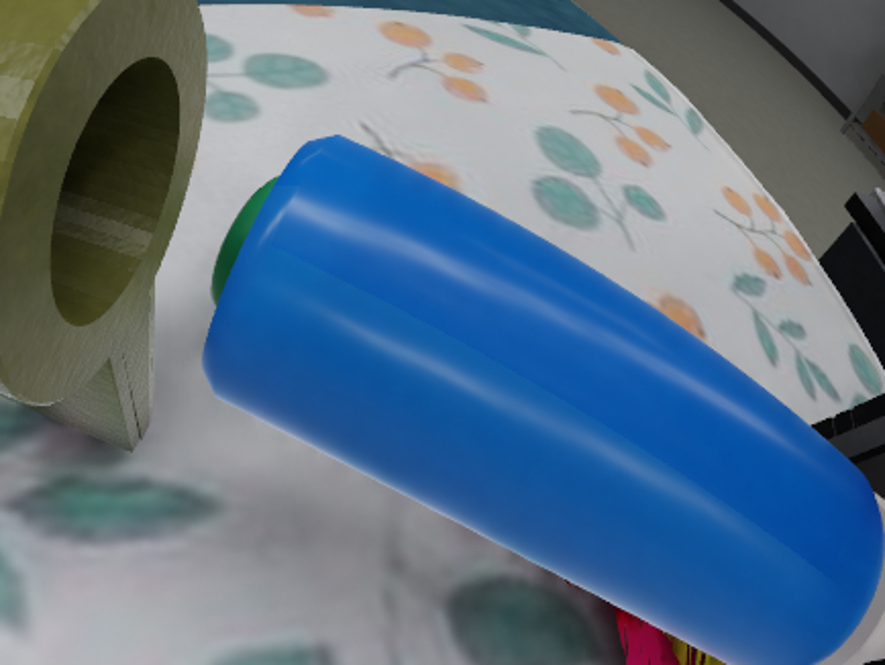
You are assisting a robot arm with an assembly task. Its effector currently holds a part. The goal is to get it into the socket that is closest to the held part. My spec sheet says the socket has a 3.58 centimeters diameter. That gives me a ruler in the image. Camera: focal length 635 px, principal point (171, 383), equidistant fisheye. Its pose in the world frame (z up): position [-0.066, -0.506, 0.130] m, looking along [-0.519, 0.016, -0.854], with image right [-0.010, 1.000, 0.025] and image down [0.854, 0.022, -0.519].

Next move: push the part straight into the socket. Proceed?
No. Tilt the part's tail end 6.0° toward the top of the picture, pivoting on its leading end. Shift the part 2 mm toward the top of the picture and 1 mm to the near side. Then push it straight in.
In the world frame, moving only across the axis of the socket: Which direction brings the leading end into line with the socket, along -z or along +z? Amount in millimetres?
+z, 2 mm
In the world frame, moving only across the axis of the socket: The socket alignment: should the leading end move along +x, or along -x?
-x
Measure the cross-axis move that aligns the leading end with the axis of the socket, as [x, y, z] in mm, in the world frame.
[-1.1, 0.5, 2.1]
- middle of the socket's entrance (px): (124, 194)
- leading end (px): (261, 258)
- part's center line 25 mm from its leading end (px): (446, 351)
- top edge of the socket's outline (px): (168, 63)
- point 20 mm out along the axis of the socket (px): (274, 242)
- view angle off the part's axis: 81.8°
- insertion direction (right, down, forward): [-0.92, -0.36, 0.19]
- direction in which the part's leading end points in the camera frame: [-0.87, -0.45, 0.18]
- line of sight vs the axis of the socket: 69.4°
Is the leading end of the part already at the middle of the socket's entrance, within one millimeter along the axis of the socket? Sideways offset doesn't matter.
no
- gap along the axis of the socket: 19 mm
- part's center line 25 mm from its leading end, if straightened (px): (454, 331)
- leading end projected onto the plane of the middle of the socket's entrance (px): (120, 211)
